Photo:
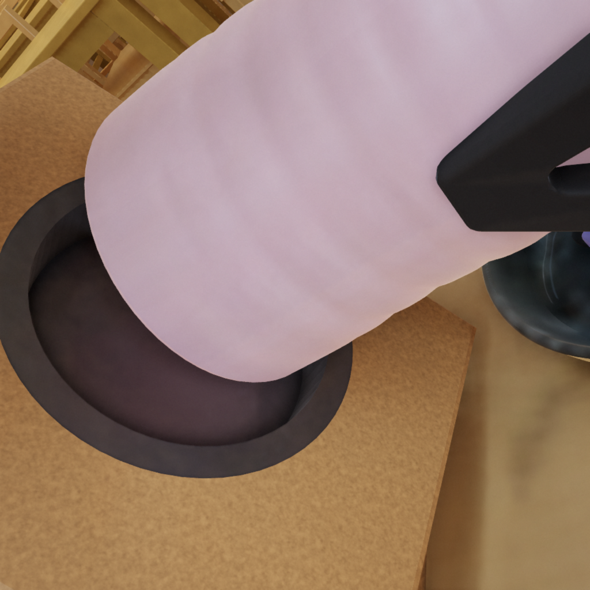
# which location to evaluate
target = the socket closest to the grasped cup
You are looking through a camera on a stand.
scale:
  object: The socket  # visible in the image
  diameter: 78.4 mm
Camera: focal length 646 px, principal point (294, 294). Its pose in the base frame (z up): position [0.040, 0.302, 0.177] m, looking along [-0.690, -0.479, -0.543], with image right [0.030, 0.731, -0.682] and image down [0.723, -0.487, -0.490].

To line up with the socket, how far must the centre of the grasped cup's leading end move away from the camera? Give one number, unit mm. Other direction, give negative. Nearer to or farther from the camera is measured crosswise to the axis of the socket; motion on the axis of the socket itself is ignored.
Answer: -11.9
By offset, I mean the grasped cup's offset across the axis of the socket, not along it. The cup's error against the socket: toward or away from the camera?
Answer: Away
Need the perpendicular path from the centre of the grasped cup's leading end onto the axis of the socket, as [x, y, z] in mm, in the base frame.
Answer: [11.7, -1.9, 1.5]
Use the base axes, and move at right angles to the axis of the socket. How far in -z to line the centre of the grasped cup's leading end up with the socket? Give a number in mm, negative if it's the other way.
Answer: -1.5
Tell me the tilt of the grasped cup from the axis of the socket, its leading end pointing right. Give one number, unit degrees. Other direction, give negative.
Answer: -22
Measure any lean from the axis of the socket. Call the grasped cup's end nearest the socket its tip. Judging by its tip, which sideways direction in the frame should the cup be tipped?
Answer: Right
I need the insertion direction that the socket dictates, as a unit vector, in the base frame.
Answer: [-0.10, -0.92, -0.39]
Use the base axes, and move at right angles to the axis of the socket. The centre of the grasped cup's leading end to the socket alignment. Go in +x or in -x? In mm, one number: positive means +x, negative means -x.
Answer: 11.7
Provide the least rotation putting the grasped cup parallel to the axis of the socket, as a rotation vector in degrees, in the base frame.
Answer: [22, -4, 3]
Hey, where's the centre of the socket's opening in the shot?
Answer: (192, 301)
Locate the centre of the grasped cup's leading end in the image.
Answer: (222, 235)
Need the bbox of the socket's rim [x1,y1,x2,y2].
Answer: [28, 187, 328, 446]
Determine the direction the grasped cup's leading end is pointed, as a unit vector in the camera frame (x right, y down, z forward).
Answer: [-0.71, 0.37, 0.60]
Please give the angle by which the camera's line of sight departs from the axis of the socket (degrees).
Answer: 39
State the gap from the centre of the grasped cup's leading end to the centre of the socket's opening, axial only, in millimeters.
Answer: 14.6
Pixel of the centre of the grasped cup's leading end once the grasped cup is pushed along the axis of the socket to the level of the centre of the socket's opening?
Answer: (204, 269)
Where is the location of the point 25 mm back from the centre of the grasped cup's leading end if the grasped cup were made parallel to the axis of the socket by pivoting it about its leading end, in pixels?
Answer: (259, 165)
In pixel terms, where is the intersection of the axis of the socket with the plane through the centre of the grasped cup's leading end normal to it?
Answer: (210, 267)
